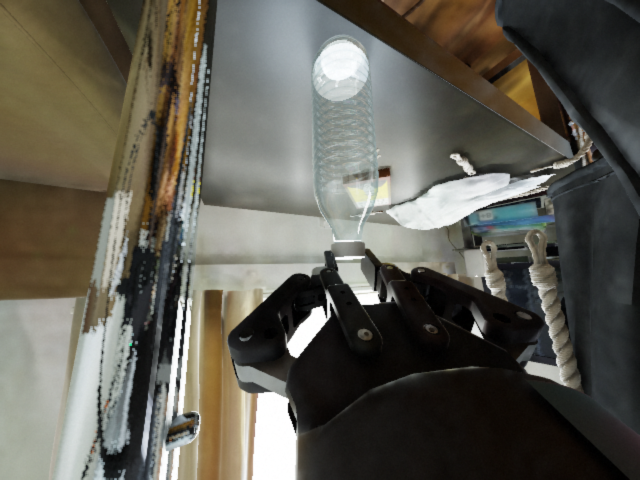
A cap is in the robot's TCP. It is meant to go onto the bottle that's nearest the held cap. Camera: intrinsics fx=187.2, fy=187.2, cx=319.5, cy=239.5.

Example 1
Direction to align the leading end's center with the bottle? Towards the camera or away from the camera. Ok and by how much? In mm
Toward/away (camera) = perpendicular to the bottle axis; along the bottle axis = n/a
Hard to tell from this view: somewhere between 2.0 mm towards and 22.0 mm away. A closer look or another angle would help.

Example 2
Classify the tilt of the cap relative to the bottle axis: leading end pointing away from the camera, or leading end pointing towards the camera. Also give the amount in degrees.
0.8 degrees away
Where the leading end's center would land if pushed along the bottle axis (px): [347, 241]
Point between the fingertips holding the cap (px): [346, 259]
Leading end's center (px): [347, 244]
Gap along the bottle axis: 2.8 mm
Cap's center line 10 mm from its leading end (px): [348, 255]
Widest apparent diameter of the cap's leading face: 34 px
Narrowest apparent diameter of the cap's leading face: 5 px

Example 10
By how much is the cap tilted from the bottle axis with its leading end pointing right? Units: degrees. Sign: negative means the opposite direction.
-0.4
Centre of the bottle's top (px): [347, 241]
